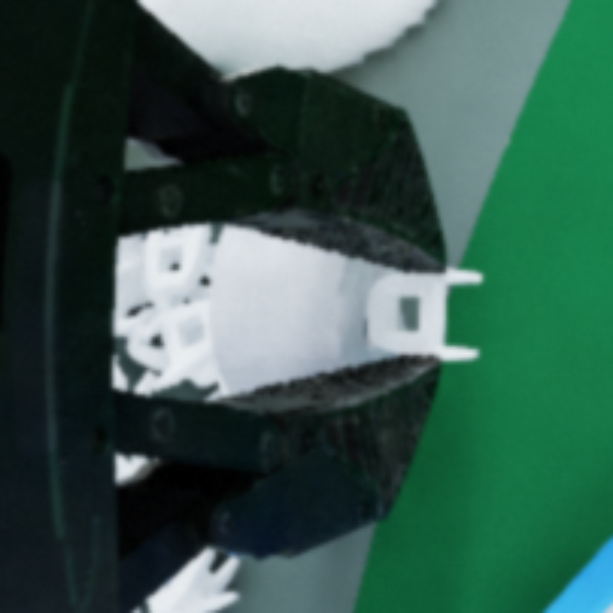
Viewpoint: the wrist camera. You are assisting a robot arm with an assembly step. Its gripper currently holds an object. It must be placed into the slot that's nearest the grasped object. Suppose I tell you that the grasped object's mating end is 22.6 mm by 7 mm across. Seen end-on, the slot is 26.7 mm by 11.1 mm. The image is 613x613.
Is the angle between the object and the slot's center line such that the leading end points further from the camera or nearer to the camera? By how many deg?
Further, 16°
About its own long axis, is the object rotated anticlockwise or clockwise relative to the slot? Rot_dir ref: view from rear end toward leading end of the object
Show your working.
Across its leading end, its midline runs from x=372, y=341 to x=375, y=285
Matched to the slot, that would run from x=367, y=339 to x=379, y=287
So it's rolled about 18° anticlockwise
=> Anticlockwise
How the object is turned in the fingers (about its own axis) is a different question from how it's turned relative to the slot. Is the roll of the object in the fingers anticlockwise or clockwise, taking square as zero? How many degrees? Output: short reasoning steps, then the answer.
Across its leading end, its midline runs from x=372, y=341 to x=375, y=285
Square in the fingers, that would run from x=372, y=341 to x=374, y=285
So it's rolled about 2° clockwise
=> Clockwise, 2°
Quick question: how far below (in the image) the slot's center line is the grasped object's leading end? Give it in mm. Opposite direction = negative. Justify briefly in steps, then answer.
Leading end at x=373, y=313, slot at x=374, y=301
Gap along the axis ≈ 3.6 mm
Pushed straight in, it lands at x=360, y=312
Its miss has a component of 11.8 px toward the bottom of the picture
Scale that way ≈ 3.74 px/mm
Offset = 11.8 / 3.74 = 3.2 mm
=> 3.2
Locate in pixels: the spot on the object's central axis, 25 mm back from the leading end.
x=457, y=315
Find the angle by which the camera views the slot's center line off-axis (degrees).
74°
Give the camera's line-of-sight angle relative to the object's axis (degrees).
57°
